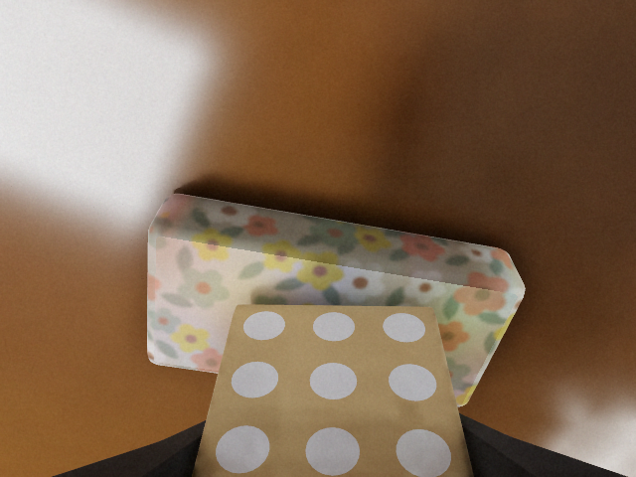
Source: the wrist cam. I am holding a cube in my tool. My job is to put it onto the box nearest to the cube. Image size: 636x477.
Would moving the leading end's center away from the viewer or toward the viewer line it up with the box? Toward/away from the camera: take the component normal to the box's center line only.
Toward

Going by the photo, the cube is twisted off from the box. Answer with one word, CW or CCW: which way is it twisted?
CCW

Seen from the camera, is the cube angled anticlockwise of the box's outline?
Yes
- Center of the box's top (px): (326, 330)
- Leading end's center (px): (333, 372)
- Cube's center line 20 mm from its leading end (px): (333, 429)
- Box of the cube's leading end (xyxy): [235, 301, 434, 431]
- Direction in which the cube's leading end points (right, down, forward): [0.03, -0.55, 0.84]
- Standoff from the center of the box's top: 5 mm
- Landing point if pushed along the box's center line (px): (333, 360)
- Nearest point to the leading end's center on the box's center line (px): (326, 341)
